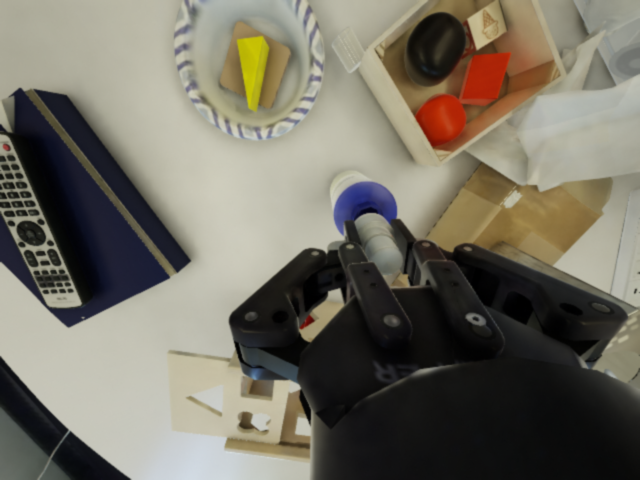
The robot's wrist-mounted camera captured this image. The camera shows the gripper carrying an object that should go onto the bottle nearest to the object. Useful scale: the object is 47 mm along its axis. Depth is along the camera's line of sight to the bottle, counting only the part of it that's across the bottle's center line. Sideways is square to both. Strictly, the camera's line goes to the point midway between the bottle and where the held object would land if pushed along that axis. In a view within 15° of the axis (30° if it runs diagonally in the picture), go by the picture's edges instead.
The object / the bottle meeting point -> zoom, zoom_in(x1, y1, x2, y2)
zoom_in(320, 170, 420, 270)
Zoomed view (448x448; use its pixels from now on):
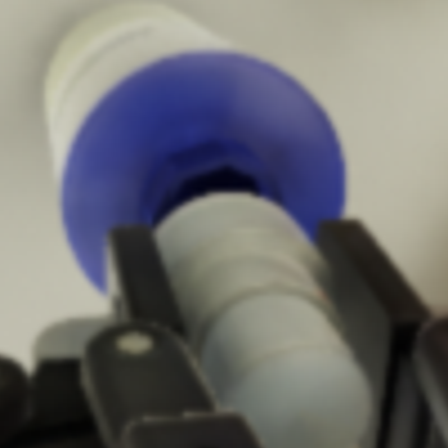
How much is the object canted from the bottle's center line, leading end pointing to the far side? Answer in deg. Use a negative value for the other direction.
-0.9
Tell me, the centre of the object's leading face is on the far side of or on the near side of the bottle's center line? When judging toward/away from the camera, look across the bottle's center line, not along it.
far side
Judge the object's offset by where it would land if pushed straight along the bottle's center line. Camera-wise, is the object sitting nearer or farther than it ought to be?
farther
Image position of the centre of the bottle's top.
x=220, y=224
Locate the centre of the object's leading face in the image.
x=223, y=276
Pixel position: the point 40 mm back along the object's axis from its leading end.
x=281, y=382
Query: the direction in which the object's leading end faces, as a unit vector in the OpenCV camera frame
[0.01, -0.36, 0.93]
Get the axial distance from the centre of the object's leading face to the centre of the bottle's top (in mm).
5.3 mm
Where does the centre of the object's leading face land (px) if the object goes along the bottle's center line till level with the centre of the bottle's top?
x=218, y=265
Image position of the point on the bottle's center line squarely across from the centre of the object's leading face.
x=226, y=233
